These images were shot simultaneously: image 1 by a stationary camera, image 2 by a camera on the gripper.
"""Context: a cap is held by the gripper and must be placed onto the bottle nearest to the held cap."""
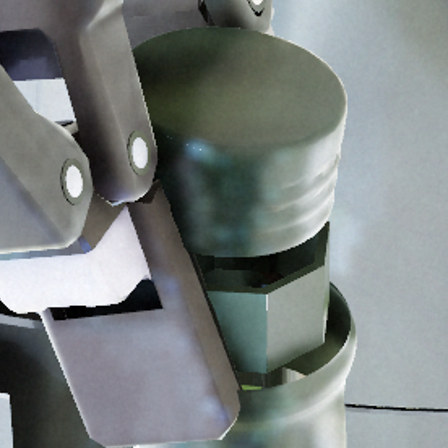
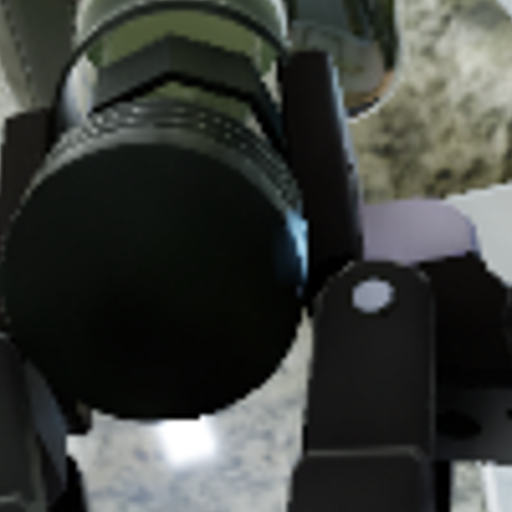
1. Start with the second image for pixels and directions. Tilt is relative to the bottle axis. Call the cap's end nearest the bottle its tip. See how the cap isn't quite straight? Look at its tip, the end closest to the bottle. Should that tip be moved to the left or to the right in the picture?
Left
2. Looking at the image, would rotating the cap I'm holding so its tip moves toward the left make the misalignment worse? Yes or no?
No
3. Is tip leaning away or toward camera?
away
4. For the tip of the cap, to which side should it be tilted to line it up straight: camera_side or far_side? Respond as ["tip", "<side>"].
["tip", "camera_side"]
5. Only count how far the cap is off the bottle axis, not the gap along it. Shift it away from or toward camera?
Toward
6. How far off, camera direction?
4.4 mm too far from the camera.
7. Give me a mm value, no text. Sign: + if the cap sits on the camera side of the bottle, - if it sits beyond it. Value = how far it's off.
-4.4
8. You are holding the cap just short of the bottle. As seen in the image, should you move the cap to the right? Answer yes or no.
Yes
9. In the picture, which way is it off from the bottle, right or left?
left
